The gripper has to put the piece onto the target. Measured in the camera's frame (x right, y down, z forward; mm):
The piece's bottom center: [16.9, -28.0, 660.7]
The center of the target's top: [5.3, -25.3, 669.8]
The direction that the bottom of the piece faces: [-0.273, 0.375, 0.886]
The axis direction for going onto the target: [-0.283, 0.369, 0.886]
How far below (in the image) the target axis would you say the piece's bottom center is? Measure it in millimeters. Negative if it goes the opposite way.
1.0
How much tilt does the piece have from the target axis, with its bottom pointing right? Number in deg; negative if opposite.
0.6
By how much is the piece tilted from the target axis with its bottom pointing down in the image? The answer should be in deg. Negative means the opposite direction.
0.3
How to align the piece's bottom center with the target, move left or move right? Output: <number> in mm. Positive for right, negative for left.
-8.4
